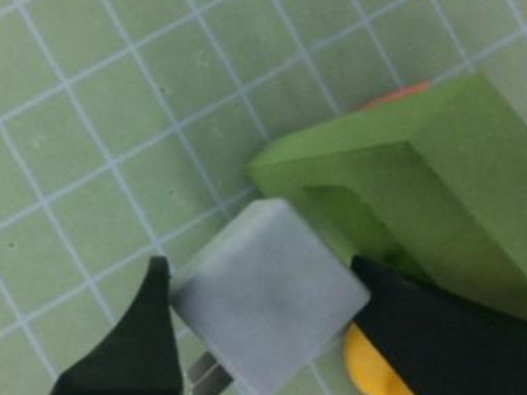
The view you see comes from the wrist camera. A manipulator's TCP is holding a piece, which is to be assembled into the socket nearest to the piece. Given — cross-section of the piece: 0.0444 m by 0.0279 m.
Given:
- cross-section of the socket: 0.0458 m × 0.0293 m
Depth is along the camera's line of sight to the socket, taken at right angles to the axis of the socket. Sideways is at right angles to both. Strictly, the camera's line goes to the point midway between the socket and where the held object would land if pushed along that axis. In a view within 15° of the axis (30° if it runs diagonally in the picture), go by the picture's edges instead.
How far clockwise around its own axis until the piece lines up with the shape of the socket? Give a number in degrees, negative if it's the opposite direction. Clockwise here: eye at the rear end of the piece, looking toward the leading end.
4
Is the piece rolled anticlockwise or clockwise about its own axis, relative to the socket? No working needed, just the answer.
Anticlockwise
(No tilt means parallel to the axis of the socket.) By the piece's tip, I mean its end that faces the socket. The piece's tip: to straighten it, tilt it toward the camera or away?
Toward, by 2°.
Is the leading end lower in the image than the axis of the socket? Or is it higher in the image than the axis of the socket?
Higher
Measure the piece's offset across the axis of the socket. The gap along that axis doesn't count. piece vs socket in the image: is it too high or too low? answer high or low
high
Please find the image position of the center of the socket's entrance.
x=364, y=233
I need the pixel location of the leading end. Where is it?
x=310, y=240
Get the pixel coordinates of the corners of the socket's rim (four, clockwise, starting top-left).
x=299, y=186, x=349, y=185, x=446, y=294, x=375, y=270
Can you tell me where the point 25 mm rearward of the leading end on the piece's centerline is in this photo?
x=260, y=287
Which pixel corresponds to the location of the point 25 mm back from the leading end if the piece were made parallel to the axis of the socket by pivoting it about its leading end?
x=260, y=287
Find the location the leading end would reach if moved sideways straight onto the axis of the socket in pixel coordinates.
x=335, y=261
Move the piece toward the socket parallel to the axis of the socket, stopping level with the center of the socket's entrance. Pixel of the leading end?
x=338, y=213
